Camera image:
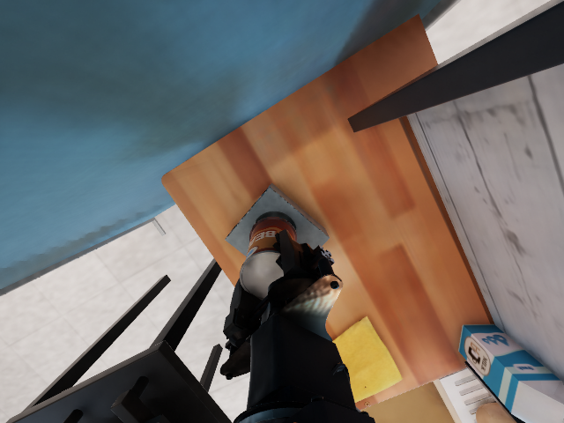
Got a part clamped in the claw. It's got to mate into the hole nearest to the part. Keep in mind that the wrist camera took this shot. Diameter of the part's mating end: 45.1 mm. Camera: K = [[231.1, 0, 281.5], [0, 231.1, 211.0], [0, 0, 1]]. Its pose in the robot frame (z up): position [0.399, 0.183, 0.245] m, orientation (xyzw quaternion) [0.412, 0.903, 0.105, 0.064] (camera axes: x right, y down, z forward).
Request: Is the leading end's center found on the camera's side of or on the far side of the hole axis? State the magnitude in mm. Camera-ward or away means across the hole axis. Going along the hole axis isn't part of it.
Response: 0.3 mm to the far side

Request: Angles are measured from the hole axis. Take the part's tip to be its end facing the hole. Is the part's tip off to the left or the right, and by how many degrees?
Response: The left, 3°

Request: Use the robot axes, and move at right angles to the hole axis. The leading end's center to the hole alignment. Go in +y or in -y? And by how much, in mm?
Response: 0.1 mm +y

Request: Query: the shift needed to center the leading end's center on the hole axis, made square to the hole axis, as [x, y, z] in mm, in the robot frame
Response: [-0.4, 0.1, 0.0]

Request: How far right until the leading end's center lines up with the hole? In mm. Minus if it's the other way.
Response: 0.3

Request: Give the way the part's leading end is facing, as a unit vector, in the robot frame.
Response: [-0.11, -0.13, -0.98]

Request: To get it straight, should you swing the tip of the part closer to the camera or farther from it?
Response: farther
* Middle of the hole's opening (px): (274, 233)
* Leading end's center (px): (273, 237)
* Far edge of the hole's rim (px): (270, 253)
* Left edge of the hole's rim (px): (252, 229)
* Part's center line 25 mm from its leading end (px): (272, 252)
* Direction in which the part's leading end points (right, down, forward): [0.00, -0.40, 0.91]

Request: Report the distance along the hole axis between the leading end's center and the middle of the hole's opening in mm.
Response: Can't tell exactly at this size: roughly 10 to 34 mm. A closer look would settle it.
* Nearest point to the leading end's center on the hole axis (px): (273, 237)
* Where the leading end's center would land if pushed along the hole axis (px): (274, 233)
